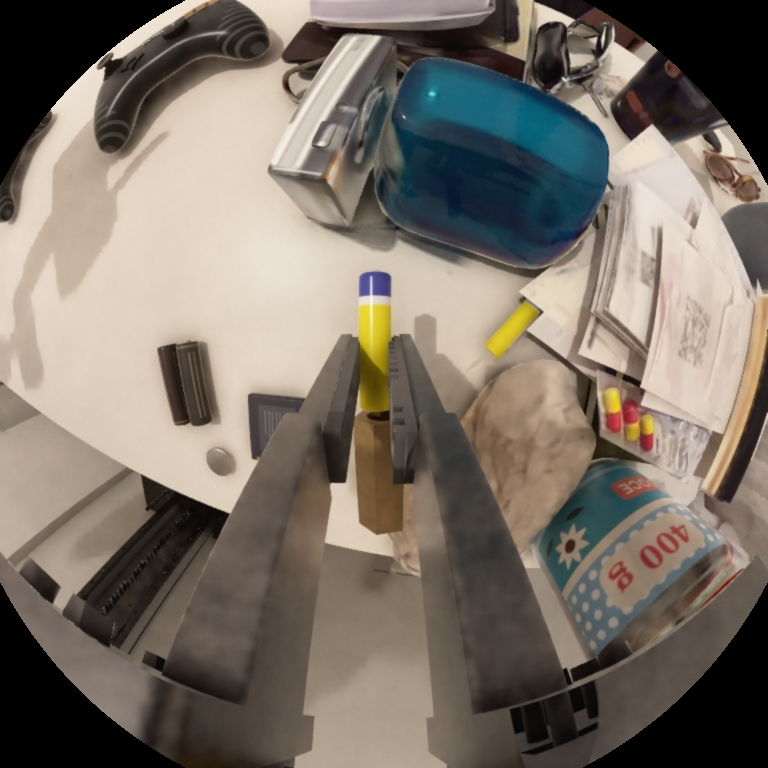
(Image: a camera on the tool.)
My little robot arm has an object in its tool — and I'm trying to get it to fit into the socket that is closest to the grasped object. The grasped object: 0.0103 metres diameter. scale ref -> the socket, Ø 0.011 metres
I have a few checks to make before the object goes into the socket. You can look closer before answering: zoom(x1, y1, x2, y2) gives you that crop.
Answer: zoom(280, 290, 450, 460)
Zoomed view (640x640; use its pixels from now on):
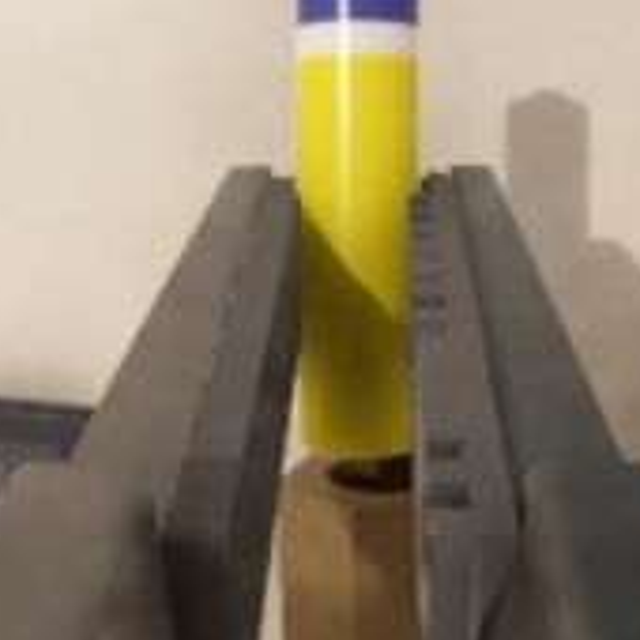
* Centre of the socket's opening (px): (386, 472)
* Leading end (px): (358, 448)
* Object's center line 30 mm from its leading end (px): (357, 93)
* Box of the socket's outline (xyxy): [324, 453, 447, 492]
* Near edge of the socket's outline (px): (387, 493)
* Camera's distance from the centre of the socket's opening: 10.0 cm
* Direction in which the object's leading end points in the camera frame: [0.00, 0.99, 0.15]
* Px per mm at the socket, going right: 11.2
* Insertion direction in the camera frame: [0.01, 0.98, 0.22]
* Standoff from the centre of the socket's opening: 3.4 mm
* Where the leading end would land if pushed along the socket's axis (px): (359, 486)
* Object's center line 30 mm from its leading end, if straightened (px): (351, 91)
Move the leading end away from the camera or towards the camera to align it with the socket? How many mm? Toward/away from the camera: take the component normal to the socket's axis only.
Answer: Away, 3.7 mm
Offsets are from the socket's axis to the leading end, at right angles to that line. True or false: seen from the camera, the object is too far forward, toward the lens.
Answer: True
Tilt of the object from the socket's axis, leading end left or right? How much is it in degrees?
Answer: Left, 1°
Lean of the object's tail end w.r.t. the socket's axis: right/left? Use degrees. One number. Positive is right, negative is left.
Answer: 1
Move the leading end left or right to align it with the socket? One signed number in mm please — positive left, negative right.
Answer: -2.4
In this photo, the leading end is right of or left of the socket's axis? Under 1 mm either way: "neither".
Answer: Left
